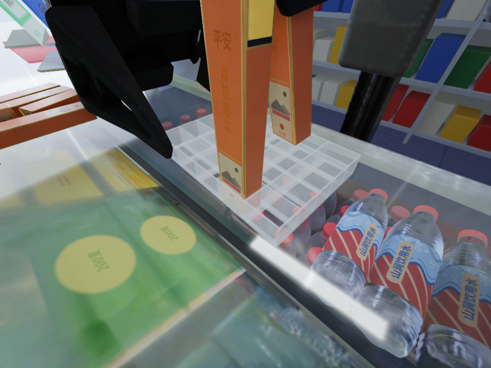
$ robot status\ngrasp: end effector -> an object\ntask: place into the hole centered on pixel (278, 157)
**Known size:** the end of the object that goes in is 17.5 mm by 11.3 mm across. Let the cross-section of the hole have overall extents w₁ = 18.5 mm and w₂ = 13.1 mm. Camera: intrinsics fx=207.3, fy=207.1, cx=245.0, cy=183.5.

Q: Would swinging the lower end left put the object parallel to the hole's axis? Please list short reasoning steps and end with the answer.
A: Lower end at [291, 134]
30 mm back along its center line: [287, 76]
If it were straight, that would be at [301, 72]
The difference has a component of 13.3 px left
At about 2.39 px/mm, that's 13.3 / 2.39 = 5.6 mm
Its top leans asin(5.6 / 30) = 11° that way, so its lower end points right
Final answer: yes

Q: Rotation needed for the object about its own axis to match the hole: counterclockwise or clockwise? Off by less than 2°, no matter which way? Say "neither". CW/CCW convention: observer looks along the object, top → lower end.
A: counterclockwise

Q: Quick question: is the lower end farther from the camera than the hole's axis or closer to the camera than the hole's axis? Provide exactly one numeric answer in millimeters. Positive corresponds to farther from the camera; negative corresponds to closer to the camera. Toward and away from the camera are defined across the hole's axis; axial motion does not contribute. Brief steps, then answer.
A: Lower end at [291, 134], hole at [278, 157]
Gap along the axis ≈ 10.1 mm
Pushed straight in, it lands at [288, 150]
Its miss has a component of 8.4 px farther from the camera
Scale that way ≈ 1.05 px/mm
Offset = 8.4 / 1.05 = 8.0 mm
Final answer: 8.0

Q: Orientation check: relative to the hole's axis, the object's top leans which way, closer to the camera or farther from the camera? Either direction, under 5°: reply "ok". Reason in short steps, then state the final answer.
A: If it were straight, the object would be seen about 60° from end-on
It's seen about 53° from end-on
Its top leans 60 - 53 = 7° closer to the camera, so its lower end points farther from the camera
Final answer: closer

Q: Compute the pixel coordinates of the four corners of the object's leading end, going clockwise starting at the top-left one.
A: [272, 133], [287, 123], [311, 135], [295, 146]

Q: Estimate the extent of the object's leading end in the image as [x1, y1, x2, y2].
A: [272, 123, 311, 146]

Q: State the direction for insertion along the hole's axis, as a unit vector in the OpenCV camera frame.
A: [0.00, 0.72, 0.69]

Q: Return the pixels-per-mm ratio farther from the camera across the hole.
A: 1.1

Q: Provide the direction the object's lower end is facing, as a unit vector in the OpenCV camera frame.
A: [0.21, 0.64, 0.74]

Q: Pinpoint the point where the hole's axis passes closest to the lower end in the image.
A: [281, 141]
